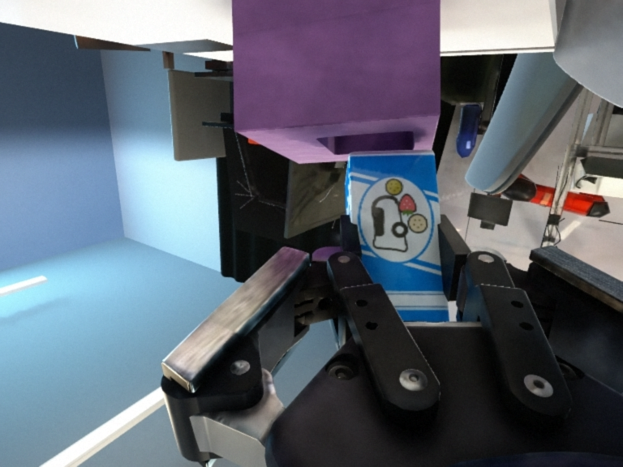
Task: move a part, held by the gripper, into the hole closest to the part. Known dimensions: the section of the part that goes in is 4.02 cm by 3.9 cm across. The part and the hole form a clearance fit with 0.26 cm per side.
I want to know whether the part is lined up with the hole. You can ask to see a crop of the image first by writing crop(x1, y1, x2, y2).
crop(230, 60, 540, 370)
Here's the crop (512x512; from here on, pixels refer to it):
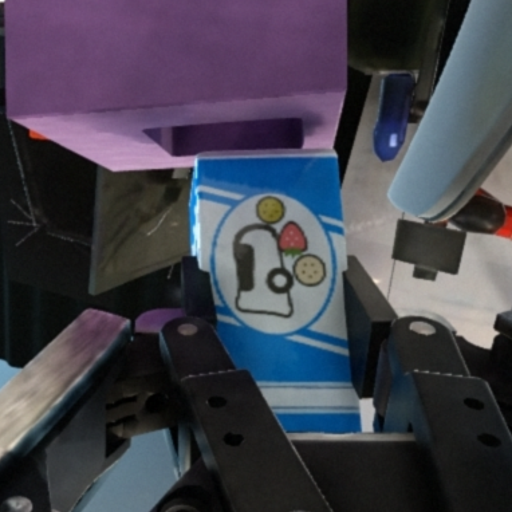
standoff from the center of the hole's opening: 11.0 mm
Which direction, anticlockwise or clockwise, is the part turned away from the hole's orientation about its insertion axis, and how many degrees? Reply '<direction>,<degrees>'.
clockwise,13
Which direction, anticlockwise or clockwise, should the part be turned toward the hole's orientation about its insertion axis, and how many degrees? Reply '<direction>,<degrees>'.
anticlockwise,13
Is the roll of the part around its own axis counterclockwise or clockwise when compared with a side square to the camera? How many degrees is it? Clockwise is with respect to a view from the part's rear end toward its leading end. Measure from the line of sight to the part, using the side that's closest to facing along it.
clockwise, 10 degrees
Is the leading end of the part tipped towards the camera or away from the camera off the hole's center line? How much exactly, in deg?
away, 14 degrees
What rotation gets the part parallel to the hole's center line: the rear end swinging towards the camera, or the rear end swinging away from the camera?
away
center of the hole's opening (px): (229, 139)
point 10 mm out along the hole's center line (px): (229, 173)
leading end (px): (255, 175)
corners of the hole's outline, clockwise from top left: (138, 128), (304, 116), (304, 149), (173, 157)
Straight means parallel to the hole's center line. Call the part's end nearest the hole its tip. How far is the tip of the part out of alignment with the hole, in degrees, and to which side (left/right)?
3 degrees, left
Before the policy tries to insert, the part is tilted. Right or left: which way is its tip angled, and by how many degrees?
Left, 3 degrees
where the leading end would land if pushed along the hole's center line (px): (255, 138)
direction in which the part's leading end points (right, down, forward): [-0.01, -0.98, 0.21]
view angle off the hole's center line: 78 degrees
